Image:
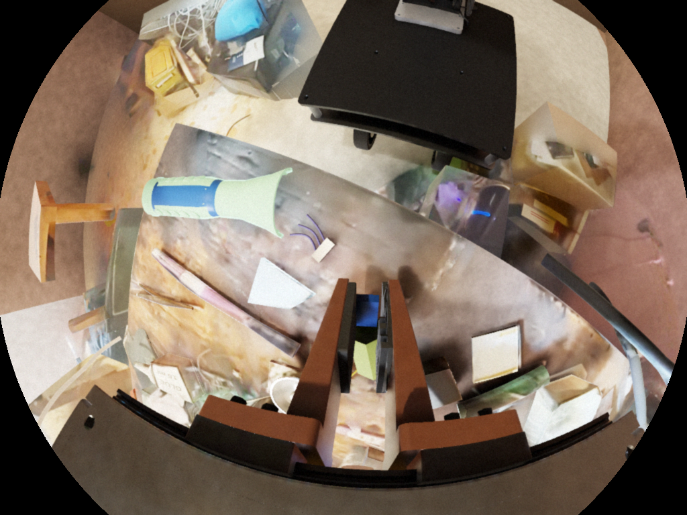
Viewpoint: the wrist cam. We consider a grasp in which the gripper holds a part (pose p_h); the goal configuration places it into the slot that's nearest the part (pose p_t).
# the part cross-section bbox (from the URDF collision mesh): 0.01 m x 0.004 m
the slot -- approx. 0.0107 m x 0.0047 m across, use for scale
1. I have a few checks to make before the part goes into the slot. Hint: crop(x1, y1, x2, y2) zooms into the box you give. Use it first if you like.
crop(300, 260, 400, 360)
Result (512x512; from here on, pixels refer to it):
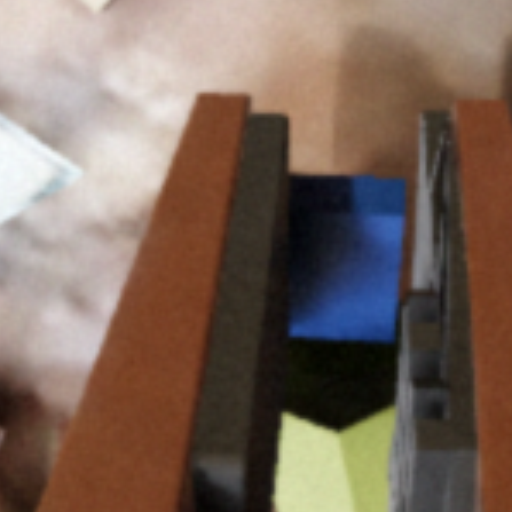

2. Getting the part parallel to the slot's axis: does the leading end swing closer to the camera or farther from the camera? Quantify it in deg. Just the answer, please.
13 degrees closer

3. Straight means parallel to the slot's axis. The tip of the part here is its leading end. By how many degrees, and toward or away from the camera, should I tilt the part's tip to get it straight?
13 degrees, toward the camera.

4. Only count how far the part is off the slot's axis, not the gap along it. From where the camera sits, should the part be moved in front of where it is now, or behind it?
in front

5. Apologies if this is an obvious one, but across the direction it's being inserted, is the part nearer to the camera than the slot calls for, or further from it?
further

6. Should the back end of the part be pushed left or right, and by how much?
Left, 7°

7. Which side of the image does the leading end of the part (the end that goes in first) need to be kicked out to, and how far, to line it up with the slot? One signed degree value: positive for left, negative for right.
-7°

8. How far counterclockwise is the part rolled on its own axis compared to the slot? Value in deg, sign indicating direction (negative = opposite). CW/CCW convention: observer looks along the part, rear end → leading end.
-2

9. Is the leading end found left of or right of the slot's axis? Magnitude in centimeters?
0.0 cm
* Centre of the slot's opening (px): (343, 354)
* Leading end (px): (339, 321)
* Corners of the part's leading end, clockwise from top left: (287, 300), (395, 306), (393, 342), (283, 335)
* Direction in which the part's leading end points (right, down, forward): [0.06, 0.77, 0.64]
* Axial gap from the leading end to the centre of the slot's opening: 0.2 cm
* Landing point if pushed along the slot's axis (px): (343, 340)
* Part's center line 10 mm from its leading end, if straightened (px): (323, 238)
